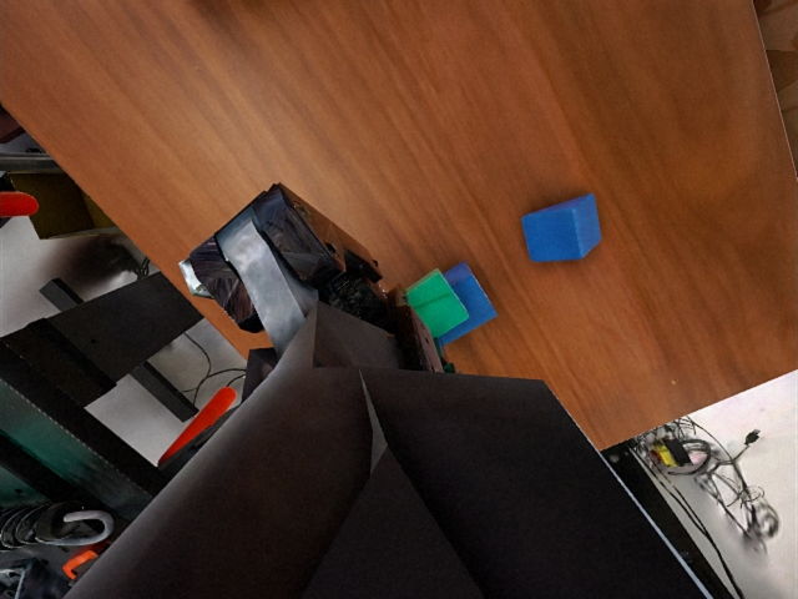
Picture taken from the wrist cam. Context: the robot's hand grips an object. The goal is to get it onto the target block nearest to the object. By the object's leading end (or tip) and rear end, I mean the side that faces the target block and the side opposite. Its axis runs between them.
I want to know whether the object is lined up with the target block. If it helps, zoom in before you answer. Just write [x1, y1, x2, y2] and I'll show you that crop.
[260, 180, 590, 510]
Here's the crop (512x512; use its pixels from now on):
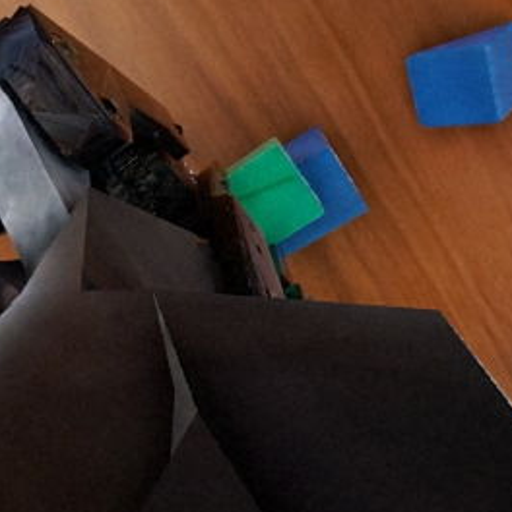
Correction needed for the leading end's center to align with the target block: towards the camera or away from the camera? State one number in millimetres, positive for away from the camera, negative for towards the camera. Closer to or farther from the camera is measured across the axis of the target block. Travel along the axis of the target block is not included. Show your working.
Leading end at (226,215), target block at (276,221)
Gap along the axis ≈ 4.2 mm
Pushed straight on, it lands at (226,210)
Its miss has a component of 12.5 px towards the camera
Scale that way ≈ 2.5 px/mm
Offset = 12.5 / 2.5 = 5.0 mm
So: 5.0
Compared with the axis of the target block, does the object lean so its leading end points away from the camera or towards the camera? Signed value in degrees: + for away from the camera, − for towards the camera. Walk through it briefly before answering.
If it were straight, the object would be seen about 25° from end-on
It's seen about 19° from end-on
Its rear end leans 25 - 19 = 6° towards the camera, so its leading end points away from the camera
So: 6
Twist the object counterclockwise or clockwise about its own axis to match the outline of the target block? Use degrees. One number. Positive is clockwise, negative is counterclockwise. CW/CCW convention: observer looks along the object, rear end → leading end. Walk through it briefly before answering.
Across its leading end, its midline runs from (158,260) to (297,168)
Matched to the target block, that would run from (157,259) to (298,169)
So it's rolled about 1° counterclockwise
So: 1
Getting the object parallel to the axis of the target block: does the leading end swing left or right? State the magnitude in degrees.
0°
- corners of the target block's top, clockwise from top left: (186,231), (328,144), (370,210), (231,288)
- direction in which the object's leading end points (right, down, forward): [0.05, -0.27, 0.96]
